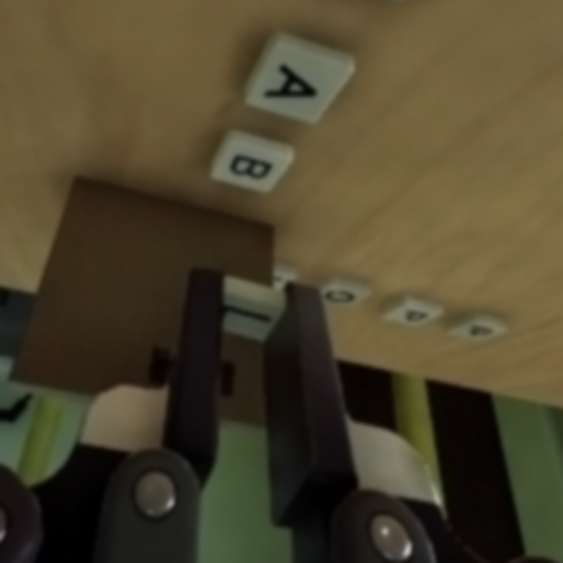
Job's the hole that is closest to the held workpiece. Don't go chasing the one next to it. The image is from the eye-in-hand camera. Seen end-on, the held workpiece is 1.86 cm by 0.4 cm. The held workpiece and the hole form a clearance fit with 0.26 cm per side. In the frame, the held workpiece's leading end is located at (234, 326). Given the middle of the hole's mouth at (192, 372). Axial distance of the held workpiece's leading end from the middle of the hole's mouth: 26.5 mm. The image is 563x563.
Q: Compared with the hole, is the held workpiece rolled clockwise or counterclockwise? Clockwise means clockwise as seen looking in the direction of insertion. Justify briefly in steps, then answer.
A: Across its leading end, its midline runs from (196, 315) to (273, 336)
Matched to the hole, that would run from (195, 319) to (273, 332)
So it's rolled about 7° clockwise
Final answer: clockwise
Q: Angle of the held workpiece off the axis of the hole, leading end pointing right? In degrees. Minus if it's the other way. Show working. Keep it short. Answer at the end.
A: Leading end at (234, 326)
10 mm back along its center line: (244, 308)
If it were straight, that would be at (250, 313)
The difference has a component of 5.5 px left
At about 4.34 px/mm, that's 5.5 / 4.34 = 1.3 mm
Its tail end leans asin(1.3 / 10) = 7° that way, so its leading end points right
Final answer: 7
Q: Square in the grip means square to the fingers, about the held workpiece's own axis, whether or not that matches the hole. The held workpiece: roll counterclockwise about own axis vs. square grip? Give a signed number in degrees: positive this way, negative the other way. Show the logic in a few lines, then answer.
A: Across its leading end, its midline runs from (196, 315) to (273, 336)
Square in the fingers, that would run from (196, 318) to (273, 333)
So it's rolled about 5° clockwise
Final answer: -5
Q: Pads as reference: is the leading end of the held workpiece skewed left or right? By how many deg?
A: 0°
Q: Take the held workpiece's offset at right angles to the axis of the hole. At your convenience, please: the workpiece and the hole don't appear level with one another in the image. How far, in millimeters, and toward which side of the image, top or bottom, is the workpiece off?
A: Toward the top, 5.6 mm
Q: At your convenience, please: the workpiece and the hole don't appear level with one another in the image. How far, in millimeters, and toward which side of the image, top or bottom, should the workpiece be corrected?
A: Toward the bottom, 5.6 mm
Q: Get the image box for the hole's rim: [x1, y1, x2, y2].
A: [147, 346, 234, 397]
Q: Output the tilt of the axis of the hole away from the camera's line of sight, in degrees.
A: 18°
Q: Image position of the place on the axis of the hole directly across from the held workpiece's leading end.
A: (223, 350)
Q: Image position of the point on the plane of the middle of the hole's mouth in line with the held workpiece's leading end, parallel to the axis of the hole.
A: (203, 351)
